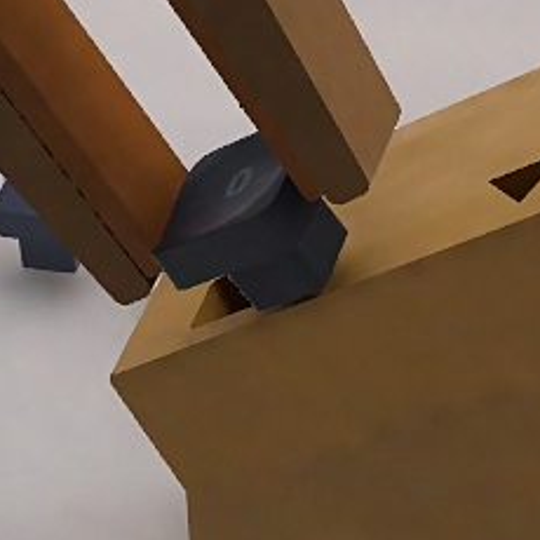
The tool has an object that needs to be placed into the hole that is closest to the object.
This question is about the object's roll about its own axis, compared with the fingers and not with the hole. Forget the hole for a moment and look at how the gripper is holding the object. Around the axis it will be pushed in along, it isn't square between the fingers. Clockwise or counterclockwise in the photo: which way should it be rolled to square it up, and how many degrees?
counterclockwise, 7.3 degrees
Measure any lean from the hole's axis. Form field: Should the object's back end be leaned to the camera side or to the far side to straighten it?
The back end should be leaned 3.9° to the far side.
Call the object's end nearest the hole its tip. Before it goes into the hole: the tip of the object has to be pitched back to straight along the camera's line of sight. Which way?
Toward the lens
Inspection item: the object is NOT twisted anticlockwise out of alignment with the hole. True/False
True
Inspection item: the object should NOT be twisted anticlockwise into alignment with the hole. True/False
False
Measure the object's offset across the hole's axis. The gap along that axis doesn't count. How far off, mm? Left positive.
-6.2 mm
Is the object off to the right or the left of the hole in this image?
The right
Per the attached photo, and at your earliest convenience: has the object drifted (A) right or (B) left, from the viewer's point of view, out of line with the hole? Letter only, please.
A
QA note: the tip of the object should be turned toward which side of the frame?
Left
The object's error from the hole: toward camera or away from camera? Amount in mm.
Toward camera, 8.0 mm.
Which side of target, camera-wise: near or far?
Near.
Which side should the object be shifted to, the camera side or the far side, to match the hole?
The far side, 8.0 mm.
